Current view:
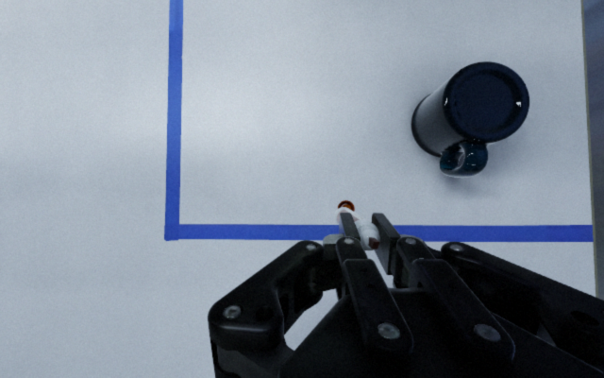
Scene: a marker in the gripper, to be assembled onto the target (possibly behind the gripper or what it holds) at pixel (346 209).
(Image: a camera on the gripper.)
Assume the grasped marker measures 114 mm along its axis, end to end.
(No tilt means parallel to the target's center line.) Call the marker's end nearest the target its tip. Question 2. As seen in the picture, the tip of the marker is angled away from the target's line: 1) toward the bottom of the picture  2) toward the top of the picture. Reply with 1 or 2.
2
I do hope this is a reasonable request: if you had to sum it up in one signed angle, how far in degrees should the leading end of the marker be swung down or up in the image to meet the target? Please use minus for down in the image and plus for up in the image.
-4°
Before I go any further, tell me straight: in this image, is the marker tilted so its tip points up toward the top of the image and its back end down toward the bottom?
Yes
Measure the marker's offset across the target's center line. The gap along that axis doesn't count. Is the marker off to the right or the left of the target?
It's off to the left.
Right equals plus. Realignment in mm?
6.0 mm
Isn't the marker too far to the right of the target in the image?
No
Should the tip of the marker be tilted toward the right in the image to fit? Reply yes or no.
yes
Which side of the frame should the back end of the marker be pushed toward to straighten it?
Left
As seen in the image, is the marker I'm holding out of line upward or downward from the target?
downward
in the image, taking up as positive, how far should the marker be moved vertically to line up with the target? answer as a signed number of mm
+5.5 mm
